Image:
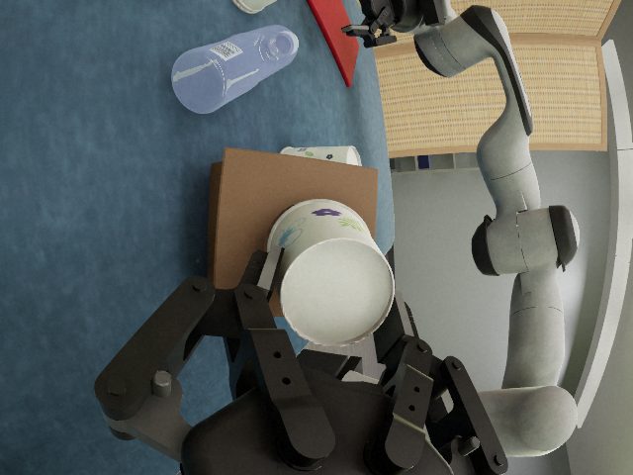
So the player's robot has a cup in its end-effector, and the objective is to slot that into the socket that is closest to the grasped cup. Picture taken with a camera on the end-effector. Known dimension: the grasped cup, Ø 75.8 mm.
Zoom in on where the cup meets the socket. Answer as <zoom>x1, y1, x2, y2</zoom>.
<zoom>160, 110, 410, 360</zoom>
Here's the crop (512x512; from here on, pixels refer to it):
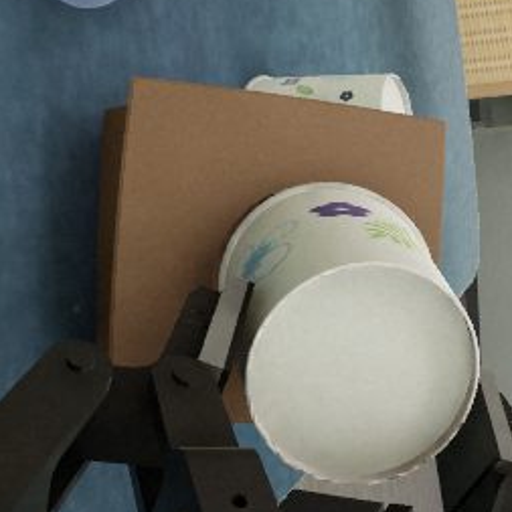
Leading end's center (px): (327, 288)
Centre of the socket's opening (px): (314, 287)
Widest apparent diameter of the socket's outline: 200 px
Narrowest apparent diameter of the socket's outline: 193 px
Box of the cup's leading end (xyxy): [219, 182, 431, 385]
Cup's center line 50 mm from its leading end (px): (345, 332)
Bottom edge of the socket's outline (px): (299, 388)
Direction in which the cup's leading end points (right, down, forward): [-0.09, -0.19, 0.98]
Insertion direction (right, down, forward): [-0.32, -0.01, 0.95]
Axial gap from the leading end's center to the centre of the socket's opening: 15.1 mm
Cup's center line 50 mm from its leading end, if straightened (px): (387, 297)
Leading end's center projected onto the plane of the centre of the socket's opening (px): (313, 286)
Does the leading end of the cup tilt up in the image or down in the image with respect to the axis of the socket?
Up
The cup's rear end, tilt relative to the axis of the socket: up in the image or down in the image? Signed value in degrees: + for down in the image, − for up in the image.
13
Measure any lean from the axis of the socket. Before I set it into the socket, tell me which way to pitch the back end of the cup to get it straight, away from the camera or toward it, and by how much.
Away from the camera by 12°
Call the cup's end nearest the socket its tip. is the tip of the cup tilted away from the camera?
yes
